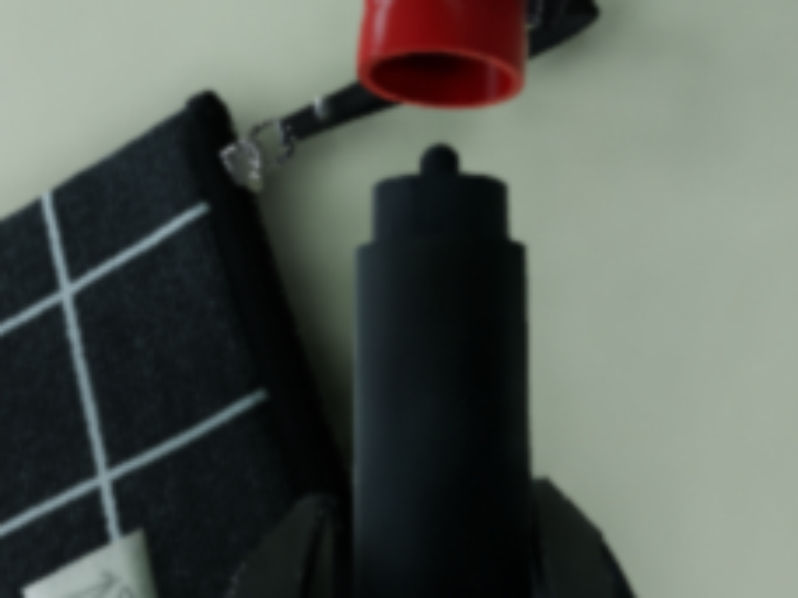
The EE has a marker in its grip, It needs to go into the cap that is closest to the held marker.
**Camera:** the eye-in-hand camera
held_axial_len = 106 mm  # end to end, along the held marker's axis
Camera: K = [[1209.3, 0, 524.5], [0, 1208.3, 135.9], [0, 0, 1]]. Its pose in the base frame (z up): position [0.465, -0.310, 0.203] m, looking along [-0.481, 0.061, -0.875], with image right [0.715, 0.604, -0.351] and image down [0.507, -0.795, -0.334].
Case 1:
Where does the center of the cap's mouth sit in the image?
[440, 80]
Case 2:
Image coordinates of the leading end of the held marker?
[439, 144]
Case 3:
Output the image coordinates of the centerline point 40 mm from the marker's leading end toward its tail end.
[444, 513]
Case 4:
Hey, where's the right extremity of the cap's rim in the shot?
[513, 84]
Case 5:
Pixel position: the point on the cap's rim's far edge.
[439, 105]
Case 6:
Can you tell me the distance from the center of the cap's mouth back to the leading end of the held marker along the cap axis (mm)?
7.7 mm
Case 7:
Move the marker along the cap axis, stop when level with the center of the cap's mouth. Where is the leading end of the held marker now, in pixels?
[443, 80]
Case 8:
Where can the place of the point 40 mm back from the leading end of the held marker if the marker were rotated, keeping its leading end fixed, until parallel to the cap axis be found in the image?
[415, 513]
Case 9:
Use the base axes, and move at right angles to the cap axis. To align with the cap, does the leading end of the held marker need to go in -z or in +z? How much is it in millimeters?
+z, 0.2 mm
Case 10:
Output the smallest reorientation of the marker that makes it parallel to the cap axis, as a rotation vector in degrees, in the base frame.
[-4, -3, -2]
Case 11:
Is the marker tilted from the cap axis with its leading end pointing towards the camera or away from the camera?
Towards
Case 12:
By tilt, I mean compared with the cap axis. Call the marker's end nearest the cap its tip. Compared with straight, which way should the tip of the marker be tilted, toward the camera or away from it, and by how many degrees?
Away from the camera, 3°
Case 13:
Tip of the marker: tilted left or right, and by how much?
Left by 4°
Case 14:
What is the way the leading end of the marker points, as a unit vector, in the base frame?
[-0.64, 0.76, 0.10]
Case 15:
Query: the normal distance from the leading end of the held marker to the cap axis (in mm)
0.3 mm
